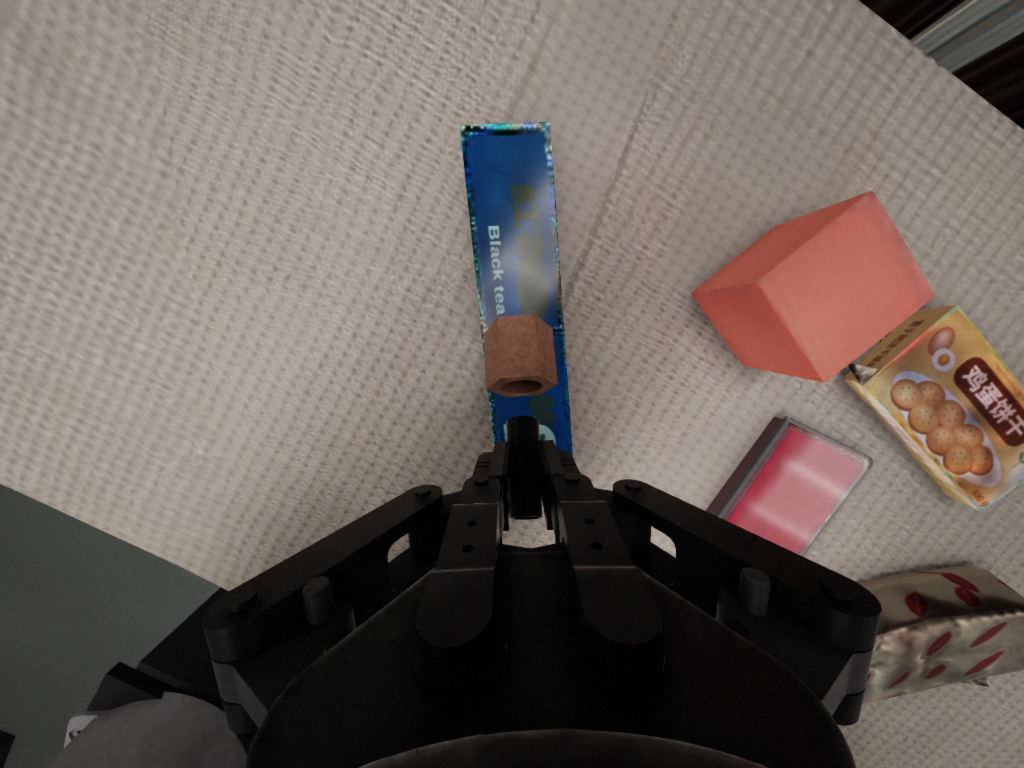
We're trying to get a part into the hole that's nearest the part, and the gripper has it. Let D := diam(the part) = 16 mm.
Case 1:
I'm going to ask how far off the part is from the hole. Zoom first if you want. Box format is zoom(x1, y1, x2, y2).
zoom(400, 350, 600, 550)
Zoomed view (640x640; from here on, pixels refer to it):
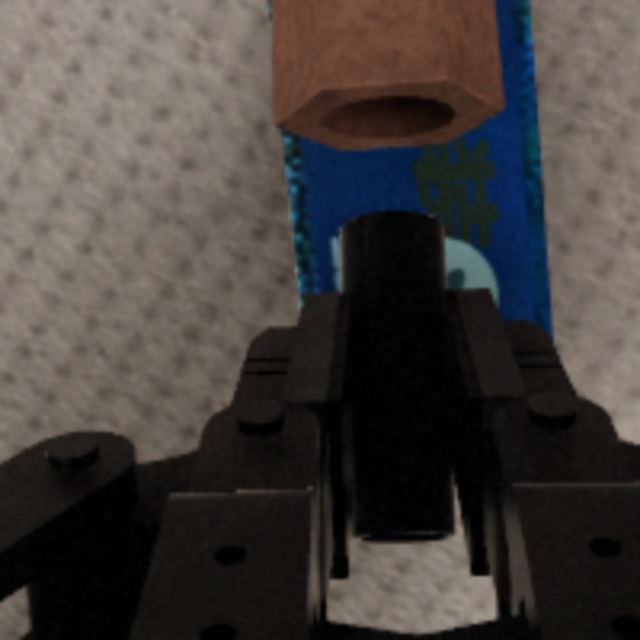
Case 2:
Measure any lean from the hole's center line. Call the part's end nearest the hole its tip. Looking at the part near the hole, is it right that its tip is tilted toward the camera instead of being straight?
No
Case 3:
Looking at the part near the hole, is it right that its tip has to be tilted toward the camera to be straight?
Yes
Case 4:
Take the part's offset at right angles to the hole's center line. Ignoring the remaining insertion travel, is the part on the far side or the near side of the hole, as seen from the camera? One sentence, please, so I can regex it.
It is on the far side.
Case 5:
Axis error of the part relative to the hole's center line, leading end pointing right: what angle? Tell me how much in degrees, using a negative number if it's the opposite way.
1
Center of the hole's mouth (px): (389, 118)
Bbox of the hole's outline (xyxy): [322, 96, 455, 139]
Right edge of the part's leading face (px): (443, 227)
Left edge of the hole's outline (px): (322, 122)
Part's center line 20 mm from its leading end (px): (396, 359)
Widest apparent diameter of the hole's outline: 134 px
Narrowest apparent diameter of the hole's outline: 42 px
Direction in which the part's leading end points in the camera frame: [-0.02, -0.88, 0.47]
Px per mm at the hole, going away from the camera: 2.1
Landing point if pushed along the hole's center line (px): (386, 140)
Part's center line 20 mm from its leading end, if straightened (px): (399, 362)
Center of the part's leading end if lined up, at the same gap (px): (394, 212)
